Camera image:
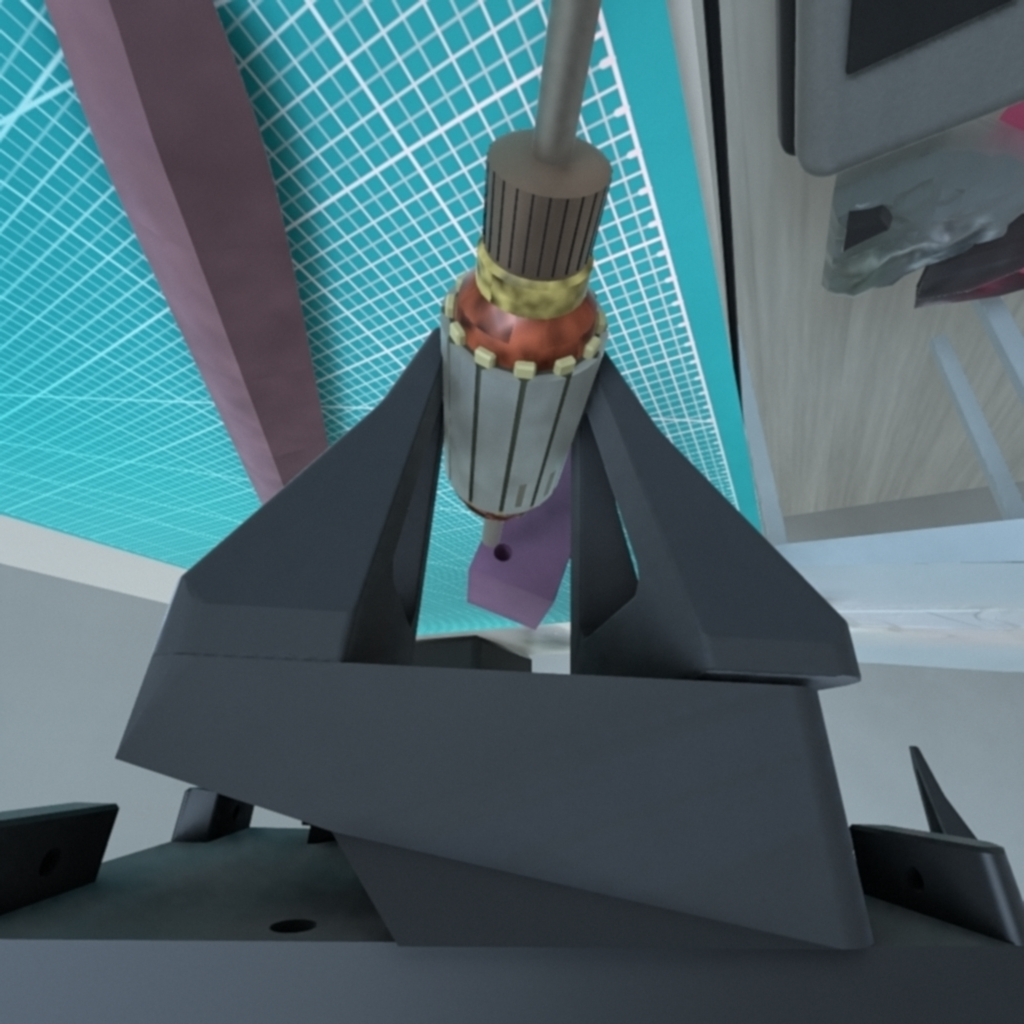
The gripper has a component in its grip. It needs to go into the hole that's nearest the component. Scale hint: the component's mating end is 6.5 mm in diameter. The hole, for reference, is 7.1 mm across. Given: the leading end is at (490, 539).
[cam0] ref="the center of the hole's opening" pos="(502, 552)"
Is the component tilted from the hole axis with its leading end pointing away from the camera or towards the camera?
towards
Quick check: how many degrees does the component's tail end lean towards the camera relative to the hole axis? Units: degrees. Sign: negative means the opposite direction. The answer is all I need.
-4
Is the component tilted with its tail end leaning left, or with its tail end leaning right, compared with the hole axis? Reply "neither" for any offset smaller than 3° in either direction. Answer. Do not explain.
neither
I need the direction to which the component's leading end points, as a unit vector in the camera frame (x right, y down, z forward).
[-0.10, 0.47, 0.87]
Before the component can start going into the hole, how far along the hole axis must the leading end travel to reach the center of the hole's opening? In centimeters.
1.19 cm
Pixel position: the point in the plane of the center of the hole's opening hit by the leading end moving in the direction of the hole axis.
(488, 551)
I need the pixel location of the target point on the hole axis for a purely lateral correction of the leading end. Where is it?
(505, 541)
